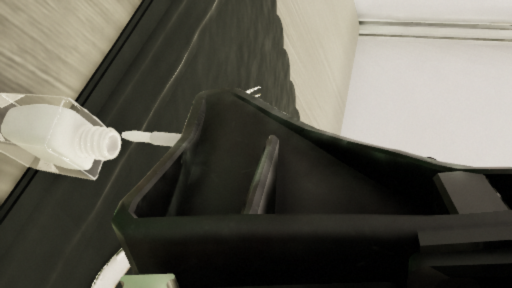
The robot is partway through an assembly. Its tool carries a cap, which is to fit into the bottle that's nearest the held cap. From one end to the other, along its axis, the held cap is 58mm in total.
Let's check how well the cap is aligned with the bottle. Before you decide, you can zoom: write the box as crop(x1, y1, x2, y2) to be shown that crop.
crop(100, 90, 210, 200)
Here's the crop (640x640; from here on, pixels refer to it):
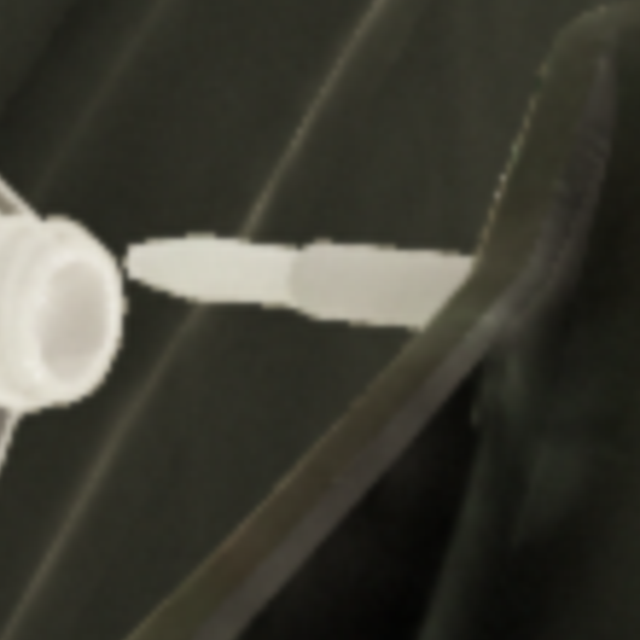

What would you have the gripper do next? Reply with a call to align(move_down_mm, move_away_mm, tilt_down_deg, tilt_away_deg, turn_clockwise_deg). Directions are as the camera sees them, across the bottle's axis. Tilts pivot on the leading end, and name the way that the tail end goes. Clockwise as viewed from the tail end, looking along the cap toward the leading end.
align(3.9, 2.0, 1, 0, 0)

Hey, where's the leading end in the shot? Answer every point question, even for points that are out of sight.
(137, 261)

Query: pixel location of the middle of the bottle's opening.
(76, 319)

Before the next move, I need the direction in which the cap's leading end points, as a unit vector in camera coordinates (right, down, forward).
[-0.93, -0.09, 0.35]

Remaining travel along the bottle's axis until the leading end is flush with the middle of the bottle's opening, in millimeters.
5.2 mm

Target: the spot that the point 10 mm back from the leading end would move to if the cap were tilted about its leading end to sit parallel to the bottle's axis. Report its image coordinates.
(282, 279)

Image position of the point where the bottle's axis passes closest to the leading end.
(148, 328)

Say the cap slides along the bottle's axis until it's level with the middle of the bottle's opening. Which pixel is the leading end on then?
(64, 253)
